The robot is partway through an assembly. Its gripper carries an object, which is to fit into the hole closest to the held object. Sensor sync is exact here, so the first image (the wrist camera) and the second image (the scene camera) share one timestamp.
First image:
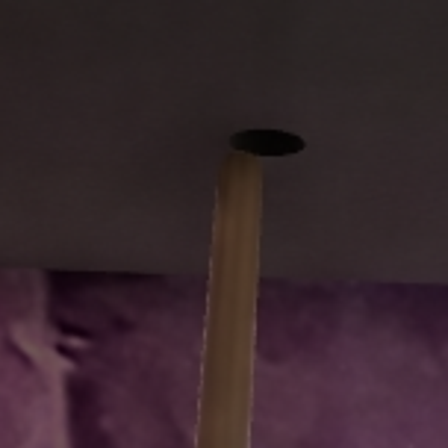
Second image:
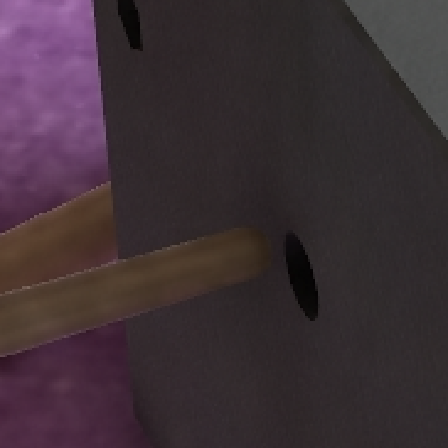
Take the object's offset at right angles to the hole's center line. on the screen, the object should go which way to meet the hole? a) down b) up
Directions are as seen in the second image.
a

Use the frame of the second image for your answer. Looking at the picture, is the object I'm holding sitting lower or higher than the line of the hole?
higher
